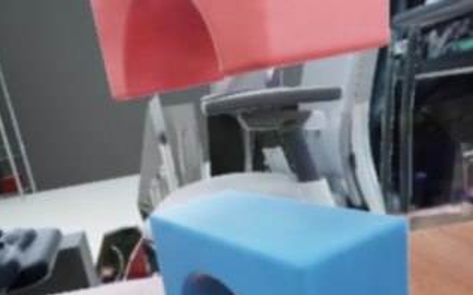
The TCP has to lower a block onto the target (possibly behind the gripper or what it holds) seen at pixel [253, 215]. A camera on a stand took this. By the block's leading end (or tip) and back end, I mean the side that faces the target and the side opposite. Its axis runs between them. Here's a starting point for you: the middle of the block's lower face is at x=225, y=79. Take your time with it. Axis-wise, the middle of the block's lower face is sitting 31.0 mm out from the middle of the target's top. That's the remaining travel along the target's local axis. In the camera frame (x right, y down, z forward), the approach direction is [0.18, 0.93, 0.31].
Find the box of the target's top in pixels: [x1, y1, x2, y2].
[145, 188, 411, 266]

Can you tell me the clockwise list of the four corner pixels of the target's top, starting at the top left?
x=145, y=214, x=229, y=188, x=411, y=215, x=300, y=266

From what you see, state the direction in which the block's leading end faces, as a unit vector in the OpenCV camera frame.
[0.18, 0.93, 0.32]

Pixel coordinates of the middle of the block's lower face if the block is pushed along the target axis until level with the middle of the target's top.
x=244, y=214

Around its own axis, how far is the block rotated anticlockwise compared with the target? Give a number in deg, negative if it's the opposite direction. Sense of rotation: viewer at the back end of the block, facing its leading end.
1
